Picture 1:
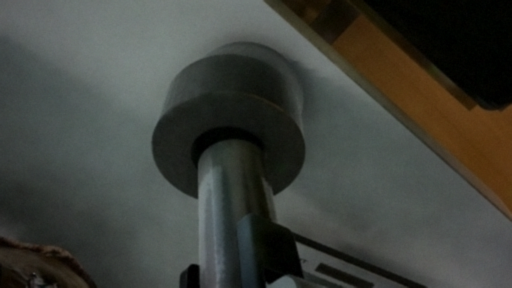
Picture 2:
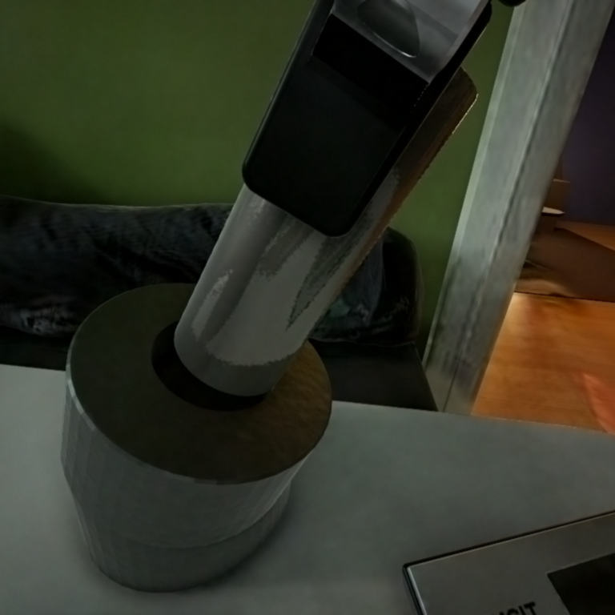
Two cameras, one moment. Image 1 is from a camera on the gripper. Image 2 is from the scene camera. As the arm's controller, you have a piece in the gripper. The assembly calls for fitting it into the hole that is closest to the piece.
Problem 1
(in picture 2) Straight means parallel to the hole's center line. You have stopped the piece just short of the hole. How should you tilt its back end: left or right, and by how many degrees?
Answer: Left, 6°
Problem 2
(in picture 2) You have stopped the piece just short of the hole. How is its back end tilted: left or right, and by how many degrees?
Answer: Right, 6°
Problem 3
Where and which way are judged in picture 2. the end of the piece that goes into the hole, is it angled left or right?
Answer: left
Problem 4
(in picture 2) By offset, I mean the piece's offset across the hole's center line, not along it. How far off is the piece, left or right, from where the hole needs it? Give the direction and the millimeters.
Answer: 2.4 mm right
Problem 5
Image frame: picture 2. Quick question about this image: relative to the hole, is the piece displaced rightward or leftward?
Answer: It's displaced rightward.
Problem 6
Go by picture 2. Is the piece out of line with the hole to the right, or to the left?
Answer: right
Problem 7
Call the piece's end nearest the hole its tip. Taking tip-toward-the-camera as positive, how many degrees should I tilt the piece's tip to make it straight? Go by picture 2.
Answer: -4 degrees
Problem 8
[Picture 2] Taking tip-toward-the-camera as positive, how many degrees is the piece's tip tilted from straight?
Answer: 4 degrees
